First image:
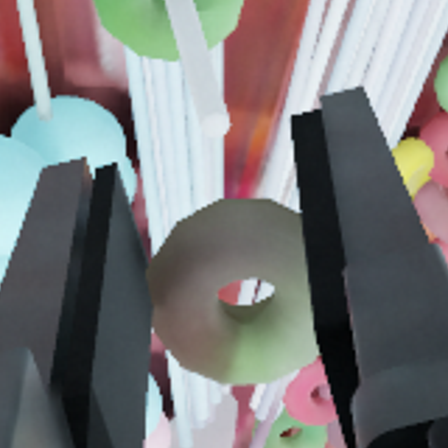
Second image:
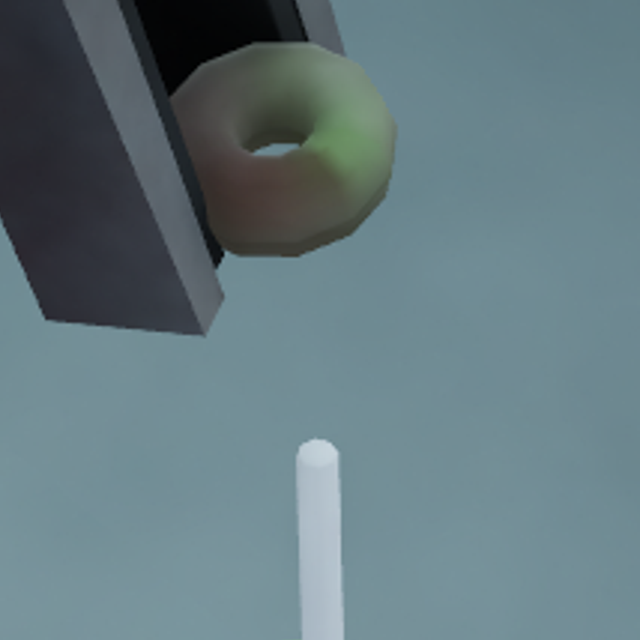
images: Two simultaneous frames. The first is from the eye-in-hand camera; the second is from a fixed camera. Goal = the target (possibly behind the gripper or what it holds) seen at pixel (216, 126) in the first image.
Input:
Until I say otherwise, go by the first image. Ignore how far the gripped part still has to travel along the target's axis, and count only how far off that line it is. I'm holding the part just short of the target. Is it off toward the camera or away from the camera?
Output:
It's off toward the camera.
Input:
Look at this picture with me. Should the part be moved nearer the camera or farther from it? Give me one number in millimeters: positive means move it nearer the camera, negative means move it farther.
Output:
-1.9 mm
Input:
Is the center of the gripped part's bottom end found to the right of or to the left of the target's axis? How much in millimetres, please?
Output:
1.7 mm left
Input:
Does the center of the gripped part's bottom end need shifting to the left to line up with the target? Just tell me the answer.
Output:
No
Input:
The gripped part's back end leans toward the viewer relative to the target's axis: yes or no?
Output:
Yes
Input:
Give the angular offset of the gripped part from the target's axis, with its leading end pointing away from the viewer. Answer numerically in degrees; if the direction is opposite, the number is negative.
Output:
3
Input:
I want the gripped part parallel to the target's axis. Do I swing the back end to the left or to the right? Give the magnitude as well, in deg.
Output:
6° right
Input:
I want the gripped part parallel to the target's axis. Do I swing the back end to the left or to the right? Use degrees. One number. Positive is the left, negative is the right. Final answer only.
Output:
-6
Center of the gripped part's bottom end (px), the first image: (242, 269)
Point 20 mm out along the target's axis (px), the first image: (249, 229)
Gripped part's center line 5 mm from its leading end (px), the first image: (246, 299)
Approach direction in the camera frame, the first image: [-0.21, -0.56, 0.80]
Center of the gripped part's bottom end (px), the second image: (281, 185)
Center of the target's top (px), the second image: (317, 450)
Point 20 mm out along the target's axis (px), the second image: (314, 260)
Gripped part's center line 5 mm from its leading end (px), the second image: (274, 138)
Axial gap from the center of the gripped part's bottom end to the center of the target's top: 28.5 mm
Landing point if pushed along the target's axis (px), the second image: (286, 459)
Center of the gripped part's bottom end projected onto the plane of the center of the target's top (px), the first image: (196, 116)
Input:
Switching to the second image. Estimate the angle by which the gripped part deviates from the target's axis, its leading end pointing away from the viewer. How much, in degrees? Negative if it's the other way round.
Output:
4
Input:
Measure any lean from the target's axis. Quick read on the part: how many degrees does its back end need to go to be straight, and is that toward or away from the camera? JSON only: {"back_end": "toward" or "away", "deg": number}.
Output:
{"back_end": "away", "deg": 4}
